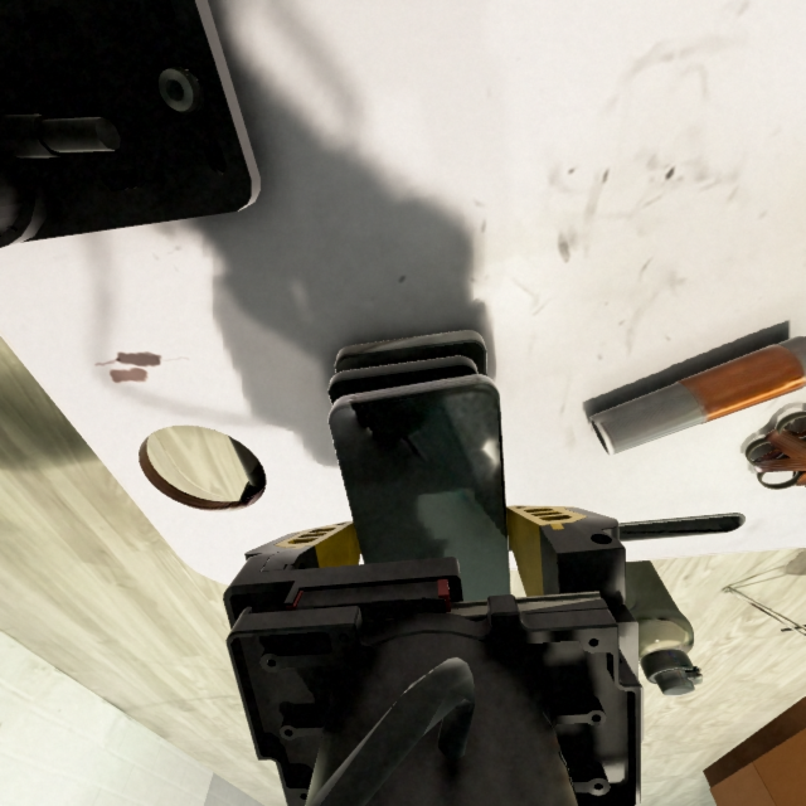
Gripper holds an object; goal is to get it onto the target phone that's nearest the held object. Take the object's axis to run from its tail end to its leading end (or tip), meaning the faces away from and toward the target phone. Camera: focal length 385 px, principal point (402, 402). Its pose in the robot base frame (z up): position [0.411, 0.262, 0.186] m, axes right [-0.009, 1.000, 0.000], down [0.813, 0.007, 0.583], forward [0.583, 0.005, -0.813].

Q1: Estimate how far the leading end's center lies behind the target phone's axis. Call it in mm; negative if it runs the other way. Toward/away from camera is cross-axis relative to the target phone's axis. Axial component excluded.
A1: -5.2
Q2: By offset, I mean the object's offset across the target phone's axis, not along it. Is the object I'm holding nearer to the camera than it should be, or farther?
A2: It's nearer than it should be.
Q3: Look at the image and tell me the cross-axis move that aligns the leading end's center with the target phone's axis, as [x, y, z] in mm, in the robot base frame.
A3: [5.4, -3.0, 0.0]
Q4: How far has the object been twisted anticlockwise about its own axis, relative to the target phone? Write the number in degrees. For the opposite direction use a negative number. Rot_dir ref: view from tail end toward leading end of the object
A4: -0.9
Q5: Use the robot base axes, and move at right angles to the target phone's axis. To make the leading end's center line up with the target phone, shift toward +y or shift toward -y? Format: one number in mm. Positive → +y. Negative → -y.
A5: -3.0
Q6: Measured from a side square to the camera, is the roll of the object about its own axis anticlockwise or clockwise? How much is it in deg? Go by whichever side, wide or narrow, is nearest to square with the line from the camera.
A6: anticlockwise, 3.0°
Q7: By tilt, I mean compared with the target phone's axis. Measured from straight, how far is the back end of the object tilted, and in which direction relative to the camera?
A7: 12.4°, toward the camera
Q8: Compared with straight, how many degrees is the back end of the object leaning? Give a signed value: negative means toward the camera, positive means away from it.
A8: -12.4°
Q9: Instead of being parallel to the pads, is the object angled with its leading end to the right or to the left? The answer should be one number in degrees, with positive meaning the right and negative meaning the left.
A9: -1.2
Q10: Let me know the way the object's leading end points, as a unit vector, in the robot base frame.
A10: [0.21, 0.01, -0.98]
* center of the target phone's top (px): (422, 487)
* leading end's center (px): (430, 520)
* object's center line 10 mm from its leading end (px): (431, 533)
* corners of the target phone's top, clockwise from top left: (323, 384), (478, 361), (490, 558), (386, 568)
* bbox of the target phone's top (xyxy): [323, 361, 490, 568]
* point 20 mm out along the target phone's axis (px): (423, 515)
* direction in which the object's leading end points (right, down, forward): [0.01, -0.40, 0.92]
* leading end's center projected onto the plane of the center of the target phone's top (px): (427, 481)
